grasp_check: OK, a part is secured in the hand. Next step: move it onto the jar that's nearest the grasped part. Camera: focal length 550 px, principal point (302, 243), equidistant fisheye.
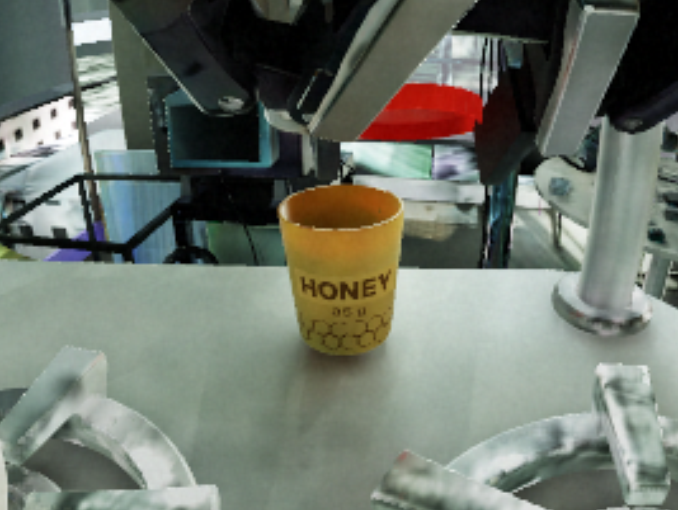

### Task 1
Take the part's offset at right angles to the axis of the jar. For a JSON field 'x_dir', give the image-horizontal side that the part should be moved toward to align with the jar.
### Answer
left

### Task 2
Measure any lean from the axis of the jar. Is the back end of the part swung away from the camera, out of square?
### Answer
Yes

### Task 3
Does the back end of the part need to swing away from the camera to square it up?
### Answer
No

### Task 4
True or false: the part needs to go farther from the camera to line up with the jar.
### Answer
True

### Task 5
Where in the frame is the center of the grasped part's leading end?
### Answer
(406, 126)

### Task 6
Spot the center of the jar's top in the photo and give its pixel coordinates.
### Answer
(340, 204)

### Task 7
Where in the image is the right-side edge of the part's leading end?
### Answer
(483, 126)

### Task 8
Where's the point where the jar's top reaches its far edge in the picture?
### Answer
(343, 183)

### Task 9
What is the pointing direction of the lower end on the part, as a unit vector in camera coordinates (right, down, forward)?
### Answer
[0.02, 1.00, 0.00]

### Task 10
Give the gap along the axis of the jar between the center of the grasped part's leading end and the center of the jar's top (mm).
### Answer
30.0

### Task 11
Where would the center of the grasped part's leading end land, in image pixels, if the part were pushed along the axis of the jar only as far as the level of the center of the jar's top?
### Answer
(405, 213)

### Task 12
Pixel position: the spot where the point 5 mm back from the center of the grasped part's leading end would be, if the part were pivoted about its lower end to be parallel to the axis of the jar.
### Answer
(406, 111)
